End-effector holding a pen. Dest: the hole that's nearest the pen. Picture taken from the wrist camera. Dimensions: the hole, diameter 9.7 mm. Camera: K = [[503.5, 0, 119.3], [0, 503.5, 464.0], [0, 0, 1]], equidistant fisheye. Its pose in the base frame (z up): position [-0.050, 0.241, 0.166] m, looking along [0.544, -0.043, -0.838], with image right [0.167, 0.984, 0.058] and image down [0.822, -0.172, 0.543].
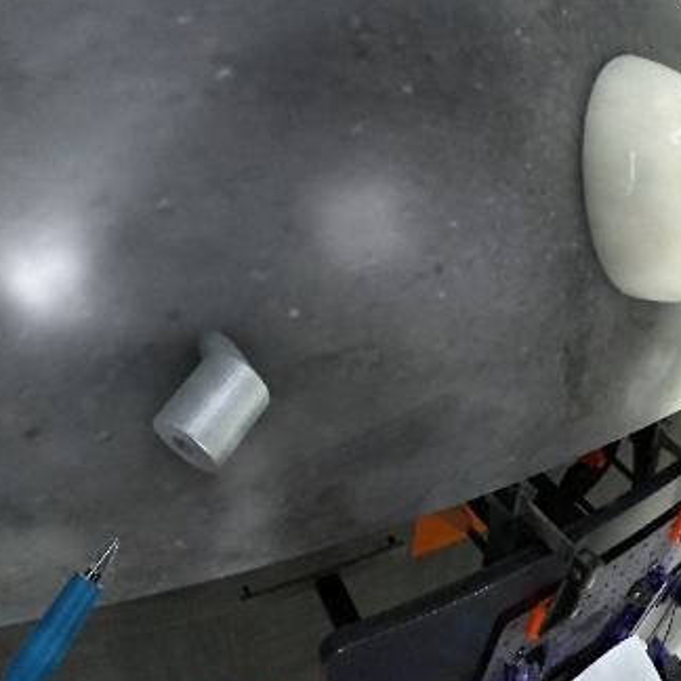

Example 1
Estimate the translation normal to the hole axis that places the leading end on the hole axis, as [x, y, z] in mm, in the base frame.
[0.4, -1.2, -2.1]
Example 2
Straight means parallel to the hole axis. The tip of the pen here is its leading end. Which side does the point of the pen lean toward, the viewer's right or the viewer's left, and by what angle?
The viewer's left, 6.1°
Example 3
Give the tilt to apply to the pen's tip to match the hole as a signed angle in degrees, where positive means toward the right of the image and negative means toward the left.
+6.1°
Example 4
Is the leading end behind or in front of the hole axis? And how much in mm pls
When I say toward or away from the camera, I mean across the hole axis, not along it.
Can't tell exactly from this view: somewhere between 5.0 mm in front and 6.0 mm behind. A closer look or another angle would help.
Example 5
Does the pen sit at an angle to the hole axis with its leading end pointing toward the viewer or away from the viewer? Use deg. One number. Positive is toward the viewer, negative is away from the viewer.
+1.0
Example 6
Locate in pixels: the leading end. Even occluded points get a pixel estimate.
[116, 538]
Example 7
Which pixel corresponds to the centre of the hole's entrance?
[184, 446]
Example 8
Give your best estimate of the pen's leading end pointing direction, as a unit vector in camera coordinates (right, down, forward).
[0.55, -0.83, 0.15]
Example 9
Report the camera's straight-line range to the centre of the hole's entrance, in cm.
15.6 cm
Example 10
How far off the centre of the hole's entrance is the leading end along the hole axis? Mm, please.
35.1 mm
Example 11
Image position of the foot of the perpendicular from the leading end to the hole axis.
[112, 535]
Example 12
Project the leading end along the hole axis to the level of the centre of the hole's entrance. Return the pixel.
[189, 448]
